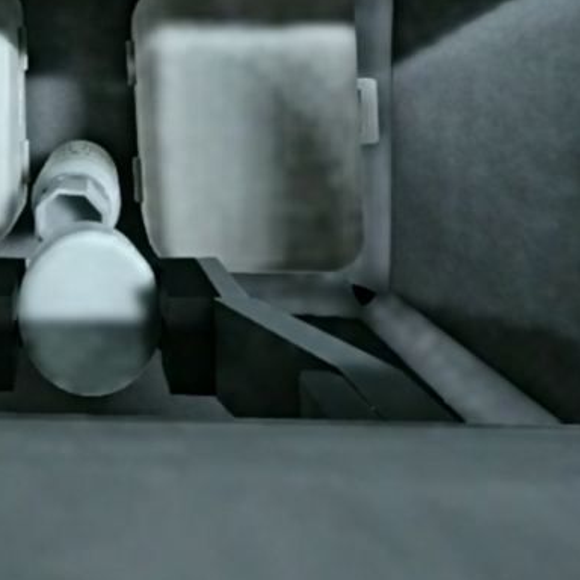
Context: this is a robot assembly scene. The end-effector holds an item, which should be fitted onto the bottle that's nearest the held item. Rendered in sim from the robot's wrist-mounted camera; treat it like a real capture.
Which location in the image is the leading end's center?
(86, 286)
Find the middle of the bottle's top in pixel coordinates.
(70, 225)
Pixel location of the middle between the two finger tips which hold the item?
(87, 284)
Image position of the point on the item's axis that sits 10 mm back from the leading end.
(88, 302)
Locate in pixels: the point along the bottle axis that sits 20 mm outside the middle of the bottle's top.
(63, 259)
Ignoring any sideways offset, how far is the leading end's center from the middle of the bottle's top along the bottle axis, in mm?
25.9 mm
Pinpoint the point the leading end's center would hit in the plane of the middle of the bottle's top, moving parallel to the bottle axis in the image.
(90, 234)
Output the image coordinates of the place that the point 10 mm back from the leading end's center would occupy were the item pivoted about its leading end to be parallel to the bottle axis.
(84, 316)
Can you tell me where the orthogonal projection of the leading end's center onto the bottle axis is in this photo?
(60, 273)
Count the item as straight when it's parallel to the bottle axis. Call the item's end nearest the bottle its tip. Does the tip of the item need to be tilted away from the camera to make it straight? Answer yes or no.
no
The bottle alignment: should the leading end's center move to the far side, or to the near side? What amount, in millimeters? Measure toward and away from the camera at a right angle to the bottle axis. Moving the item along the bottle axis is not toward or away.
2.0 mm to the near side
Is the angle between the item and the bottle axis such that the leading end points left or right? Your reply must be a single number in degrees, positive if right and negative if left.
-3
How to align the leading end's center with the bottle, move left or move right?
Left
